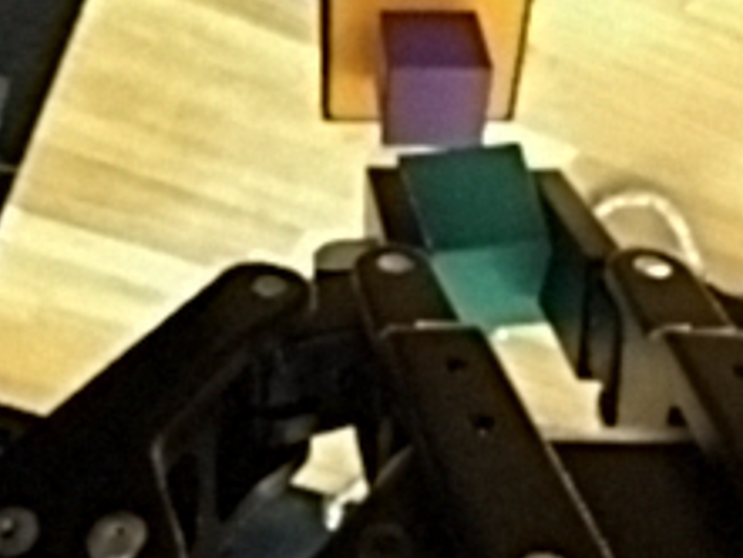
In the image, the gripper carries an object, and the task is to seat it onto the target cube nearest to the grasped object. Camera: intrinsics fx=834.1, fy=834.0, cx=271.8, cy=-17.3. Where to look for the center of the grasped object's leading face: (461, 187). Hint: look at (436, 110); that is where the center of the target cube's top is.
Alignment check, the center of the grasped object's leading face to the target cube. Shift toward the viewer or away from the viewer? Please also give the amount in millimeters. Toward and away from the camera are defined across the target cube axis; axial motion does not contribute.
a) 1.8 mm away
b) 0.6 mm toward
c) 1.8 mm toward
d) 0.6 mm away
a
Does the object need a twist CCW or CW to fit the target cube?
It needs a 10° twist CW.
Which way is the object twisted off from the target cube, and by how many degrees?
Counterclockwise, 10°
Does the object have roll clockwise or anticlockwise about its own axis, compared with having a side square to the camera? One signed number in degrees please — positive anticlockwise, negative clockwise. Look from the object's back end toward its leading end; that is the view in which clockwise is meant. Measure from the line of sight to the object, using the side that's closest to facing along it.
-4
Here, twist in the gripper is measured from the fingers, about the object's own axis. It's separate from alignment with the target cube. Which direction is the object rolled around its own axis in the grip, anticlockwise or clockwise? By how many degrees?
Anticlockwise, 10°
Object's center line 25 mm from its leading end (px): (481, 291)
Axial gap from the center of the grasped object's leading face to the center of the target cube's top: 26.9 mm
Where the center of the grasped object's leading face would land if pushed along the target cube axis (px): (443, 103)
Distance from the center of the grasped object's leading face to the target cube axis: 2.6 mm
